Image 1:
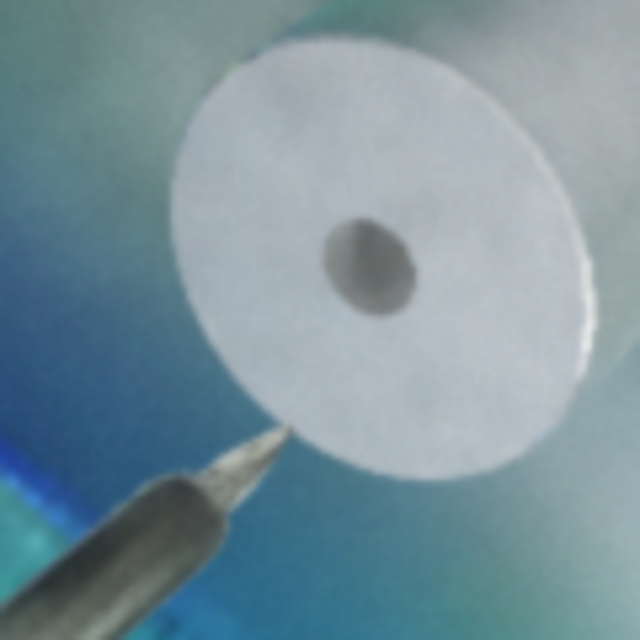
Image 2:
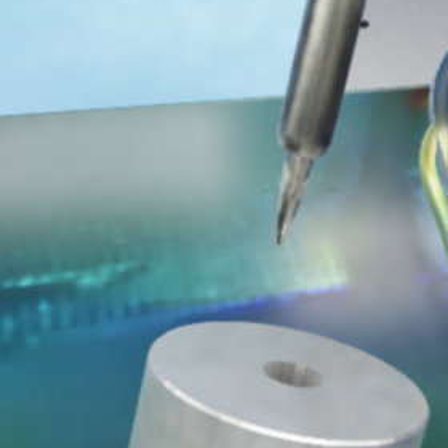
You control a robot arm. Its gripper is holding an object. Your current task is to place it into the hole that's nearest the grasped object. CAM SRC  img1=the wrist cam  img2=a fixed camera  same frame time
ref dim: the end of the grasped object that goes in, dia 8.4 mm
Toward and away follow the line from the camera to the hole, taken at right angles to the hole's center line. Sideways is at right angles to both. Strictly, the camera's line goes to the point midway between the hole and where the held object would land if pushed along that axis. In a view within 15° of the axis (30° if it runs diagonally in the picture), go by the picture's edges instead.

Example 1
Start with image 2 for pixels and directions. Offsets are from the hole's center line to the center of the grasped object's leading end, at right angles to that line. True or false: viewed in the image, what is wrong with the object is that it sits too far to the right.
False

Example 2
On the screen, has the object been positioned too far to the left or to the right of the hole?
It has been positioned too far to the left.

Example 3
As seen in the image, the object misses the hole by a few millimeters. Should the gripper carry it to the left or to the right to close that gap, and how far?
To the right, 6.9 mm

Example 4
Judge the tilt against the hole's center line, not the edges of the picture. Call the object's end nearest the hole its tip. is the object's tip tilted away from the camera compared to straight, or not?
no
